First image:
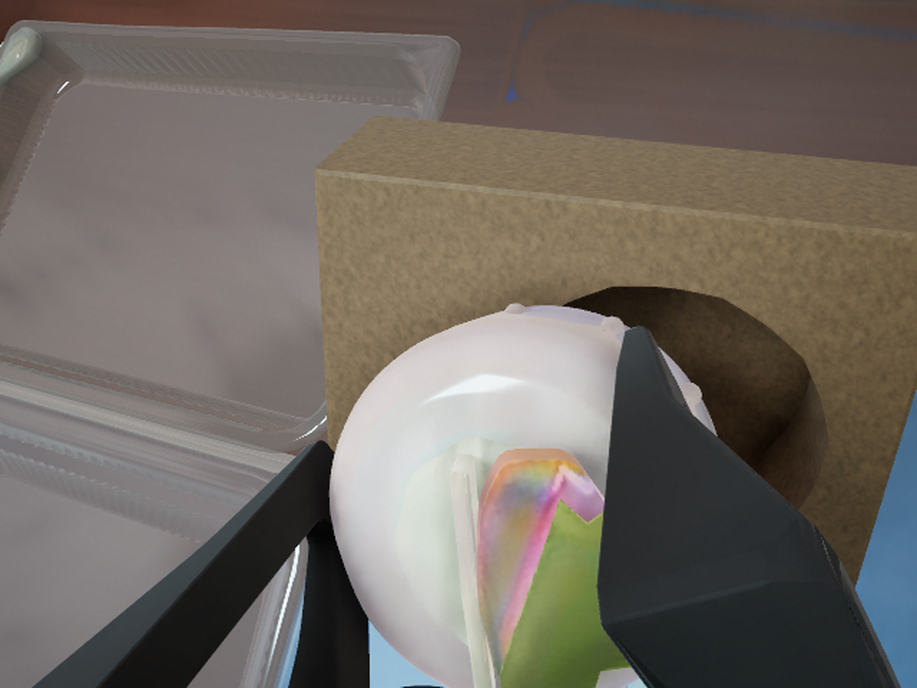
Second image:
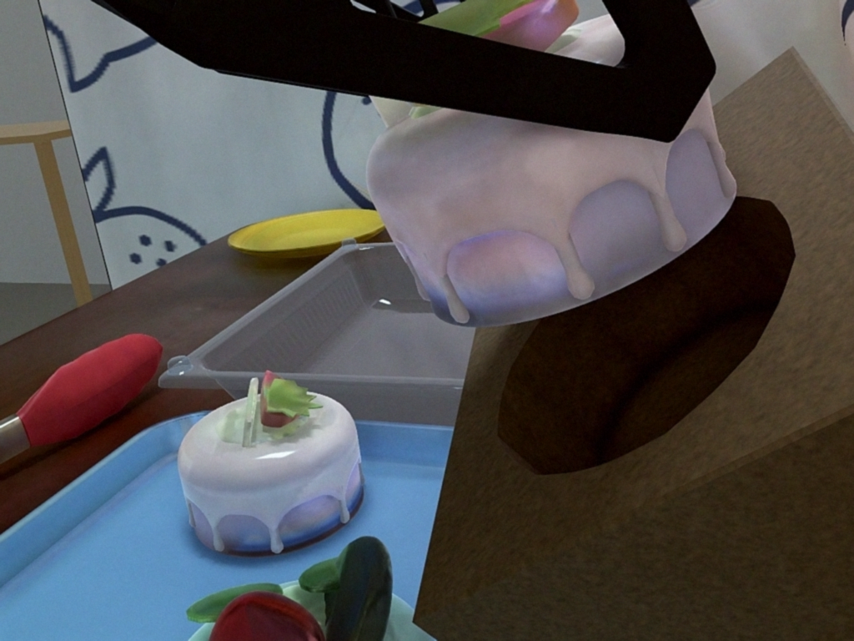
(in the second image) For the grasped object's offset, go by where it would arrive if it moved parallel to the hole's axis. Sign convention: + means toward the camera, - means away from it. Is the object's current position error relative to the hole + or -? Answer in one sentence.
The error is -.
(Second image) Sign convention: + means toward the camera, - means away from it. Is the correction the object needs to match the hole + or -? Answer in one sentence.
The correction is +.
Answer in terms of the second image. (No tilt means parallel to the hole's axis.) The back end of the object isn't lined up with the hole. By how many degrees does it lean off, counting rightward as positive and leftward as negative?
+20°
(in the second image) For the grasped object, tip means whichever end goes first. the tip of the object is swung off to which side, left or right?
left
